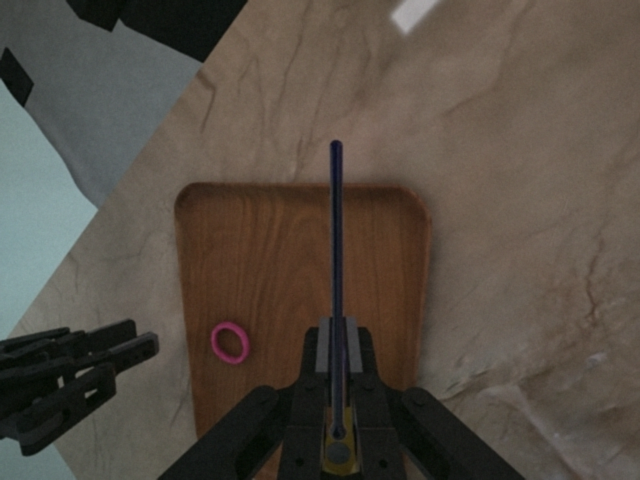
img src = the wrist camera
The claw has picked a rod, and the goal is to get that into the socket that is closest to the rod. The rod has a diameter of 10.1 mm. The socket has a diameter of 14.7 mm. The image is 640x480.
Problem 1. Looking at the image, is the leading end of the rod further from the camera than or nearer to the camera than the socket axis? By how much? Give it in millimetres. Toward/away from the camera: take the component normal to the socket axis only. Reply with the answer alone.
14 mm nearer
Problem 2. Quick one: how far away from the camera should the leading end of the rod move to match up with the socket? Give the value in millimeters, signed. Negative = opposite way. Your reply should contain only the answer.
14
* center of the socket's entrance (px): (338, 452)
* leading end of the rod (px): (338, 437)
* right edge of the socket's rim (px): (350, 453)
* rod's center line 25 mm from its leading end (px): (337, 399)
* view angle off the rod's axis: 45°
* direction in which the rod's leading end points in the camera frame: [0.02, 0.98, 0.21]
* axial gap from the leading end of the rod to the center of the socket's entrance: 26 mm
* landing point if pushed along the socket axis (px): (336, 473)
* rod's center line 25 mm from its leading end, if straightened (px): (339, 399)
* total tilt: 2°
